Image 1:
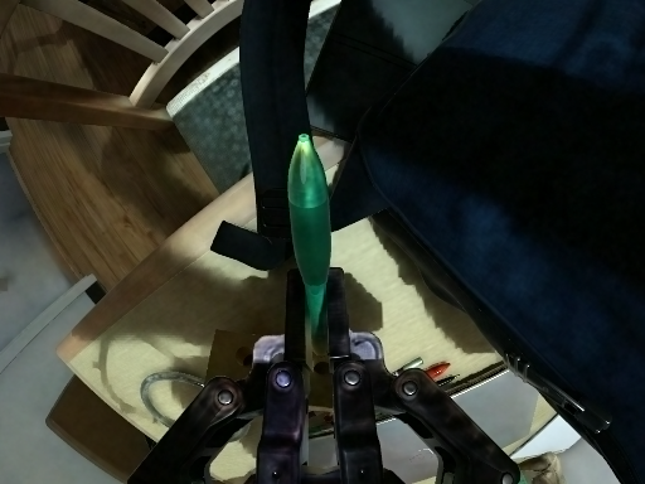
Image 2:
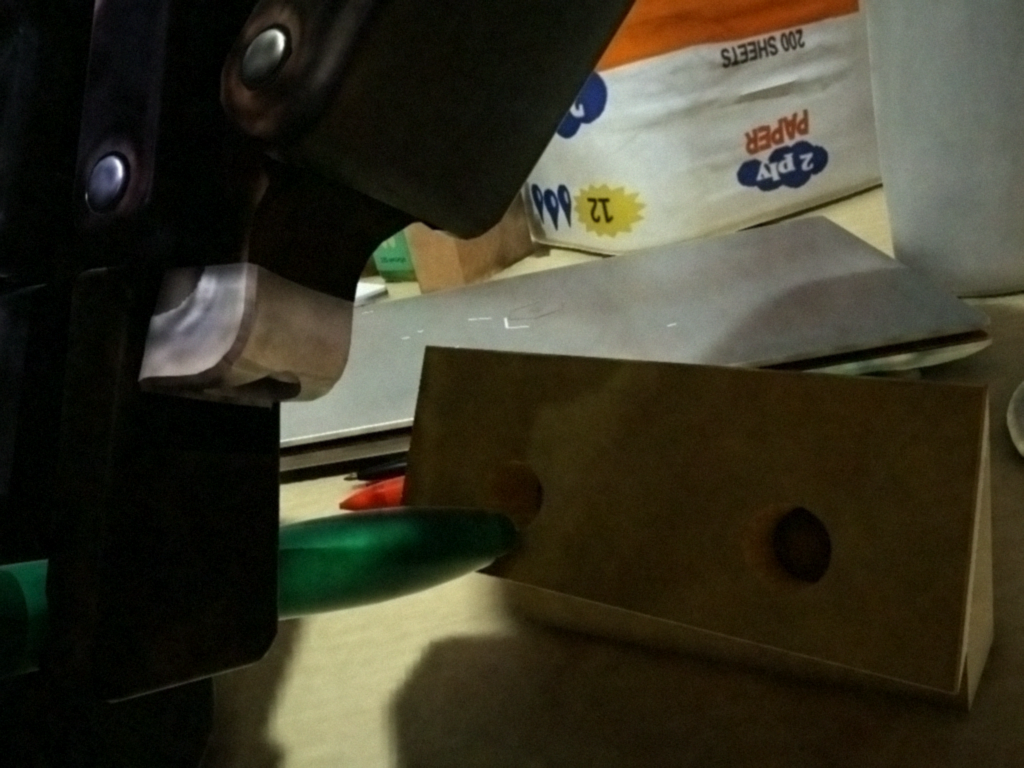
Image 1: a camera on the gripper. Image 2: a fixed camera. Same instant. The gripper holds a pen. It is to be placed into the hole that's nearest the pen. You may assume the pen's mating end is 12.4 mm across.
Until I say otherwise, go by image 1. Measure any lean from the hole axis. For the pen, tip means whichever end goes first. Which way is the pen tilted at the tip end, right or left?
Right
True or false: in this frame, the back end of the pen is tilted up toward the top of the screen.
True
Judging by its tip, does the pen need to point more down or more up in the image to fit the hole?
up
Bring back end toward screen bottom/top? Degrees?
Toward screen bottom, 4°
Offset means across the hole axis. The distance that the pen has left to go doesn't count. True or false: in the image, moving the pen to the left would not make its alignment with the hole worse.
False
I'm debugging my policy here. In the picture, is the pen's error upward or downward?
Upward
